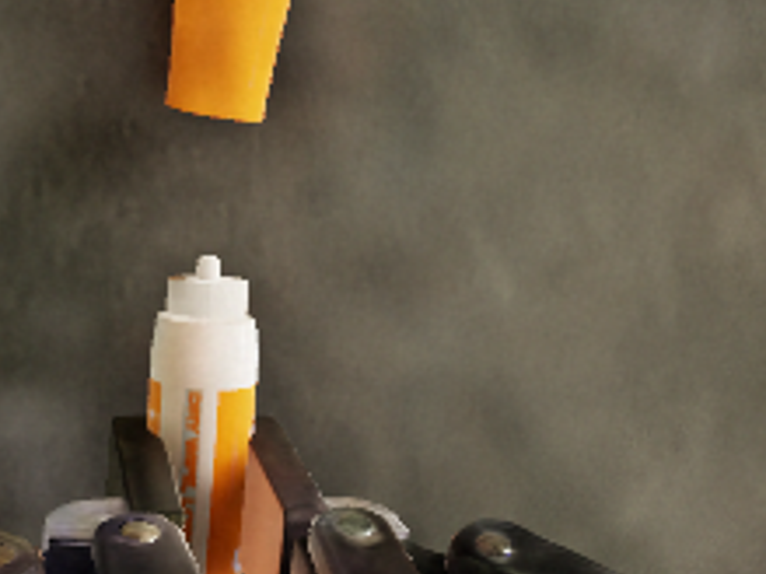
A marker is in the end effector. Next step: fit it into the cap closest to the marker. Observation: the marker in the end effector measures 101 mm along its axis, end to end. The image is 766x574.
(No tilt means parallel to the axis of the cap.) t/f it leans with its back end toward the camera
true

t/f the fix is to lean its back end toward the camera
false

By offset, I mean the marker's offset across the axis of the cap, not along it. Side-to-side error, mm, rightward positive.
3.0 mm

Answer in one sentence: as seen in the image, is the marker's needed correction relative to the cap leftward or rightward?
Its needed correction is leftward.

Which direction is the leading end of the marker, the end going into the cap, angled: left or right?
left
